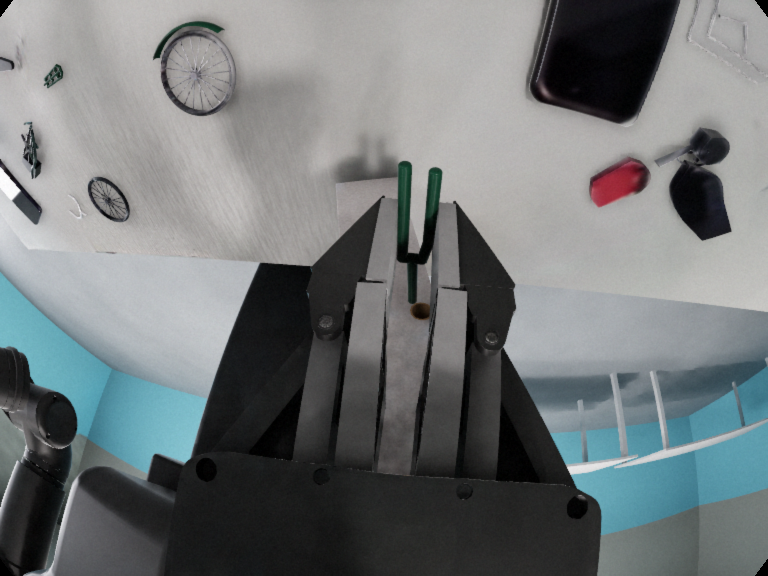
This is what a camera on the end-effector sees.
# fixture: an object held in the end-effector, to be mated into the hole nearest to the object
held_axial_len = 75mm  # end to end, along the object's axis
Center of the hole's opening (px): [421, 311]
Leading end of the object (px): [412, 301]
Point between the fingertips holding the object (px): [416, 230]
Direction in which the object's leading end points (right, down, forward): [0.03, 0.61, 0.80]
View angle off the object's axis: 35°
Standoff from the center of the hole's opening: 4.2 mm
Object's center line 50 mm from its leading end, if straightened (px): [419, 222]
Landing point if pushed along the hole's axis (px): [411, 305]

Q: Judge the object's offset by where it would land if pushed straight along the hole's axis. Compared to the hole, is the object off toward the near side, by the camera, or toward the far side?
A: Toward the far side, 2.4 mm.

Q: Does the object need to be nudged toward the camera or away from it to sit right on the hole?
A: Toward it

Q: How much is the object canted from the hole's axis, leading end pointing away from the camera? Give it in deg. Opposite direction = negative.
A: 0
